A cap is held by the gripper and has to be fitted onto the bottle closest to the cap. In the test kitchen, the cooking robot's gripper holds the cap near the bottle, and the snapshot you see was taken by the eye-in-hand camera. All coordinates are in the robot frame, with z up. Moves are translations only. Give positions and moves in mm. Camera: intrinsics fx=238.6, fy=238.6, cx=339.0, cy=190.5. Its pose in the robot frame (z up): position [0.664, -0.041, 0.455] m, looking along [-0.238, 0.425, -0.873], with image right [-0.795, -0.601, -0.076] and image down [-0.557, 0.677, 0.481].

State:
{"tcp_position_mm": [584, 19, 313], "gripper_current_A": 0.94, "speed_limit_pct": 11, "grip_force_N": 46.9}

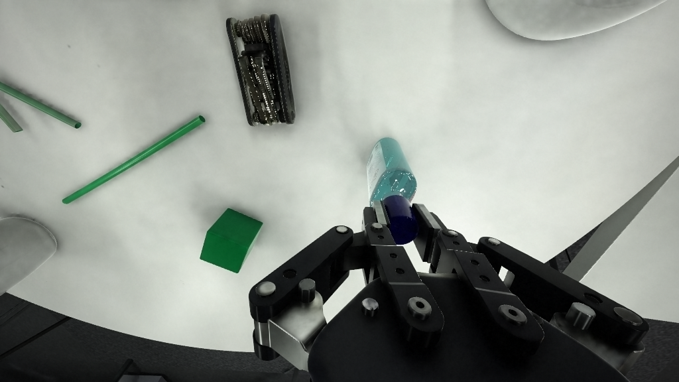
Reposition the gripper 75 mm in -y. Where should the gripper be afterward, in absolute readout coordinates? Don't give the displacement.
[584, -56, 313]

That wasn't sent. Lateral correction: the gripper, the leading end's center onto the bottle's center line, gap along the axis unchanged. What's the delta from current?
[-2, 1, 0]
